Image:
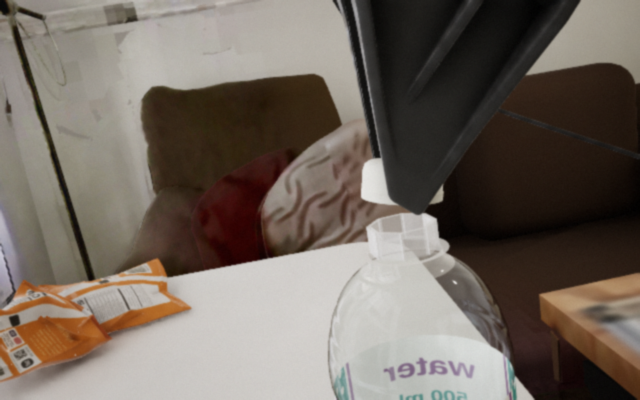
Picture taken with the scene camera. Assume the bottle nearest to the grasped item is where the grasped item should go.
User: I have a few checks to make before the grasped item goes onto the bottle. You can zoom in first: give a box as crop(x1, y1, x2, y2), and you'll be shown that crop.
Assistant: crop(330, 130, 470, 270)
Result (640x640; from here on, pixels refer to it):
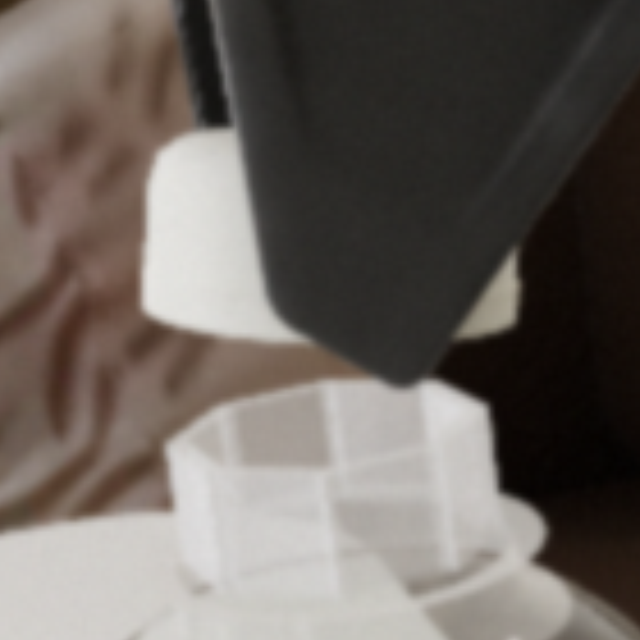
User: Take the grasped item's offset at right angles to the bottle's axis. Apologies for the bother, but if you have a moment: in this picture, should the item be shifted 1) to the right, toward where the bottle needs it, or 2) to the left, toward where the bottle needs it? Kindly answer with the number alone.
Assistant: 2
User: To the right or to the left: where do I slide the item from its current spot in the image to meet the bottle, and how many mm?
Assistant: To the left, 1.4 mm
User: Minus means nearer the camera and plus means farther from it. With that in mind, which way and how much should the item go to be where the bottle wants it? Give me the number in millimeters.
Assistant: -13.2 mm
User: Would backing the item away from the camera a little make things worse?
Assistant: Yes
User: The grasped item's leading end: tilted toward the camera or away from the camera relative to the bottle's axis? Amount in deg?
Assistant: 4° toward
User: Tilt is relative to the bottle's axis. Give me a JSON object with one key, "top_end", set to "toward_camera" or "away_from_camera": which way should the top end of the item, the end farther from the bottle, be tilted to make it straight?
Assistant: {"top_end": "toward_camera"}
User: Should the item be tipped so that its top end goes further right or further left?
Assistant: left
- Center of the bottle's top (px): (324, 425)
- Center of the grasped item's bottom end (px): (327, 309)
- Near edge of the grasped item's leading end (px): (335, 344)
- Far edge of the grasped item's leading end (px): (320, 278)
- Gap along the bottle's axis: 5.2 mm
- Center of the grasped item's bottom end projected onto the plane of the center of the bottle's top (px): (336, 373)
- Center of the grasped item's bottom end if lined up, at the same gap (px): (315, 358)
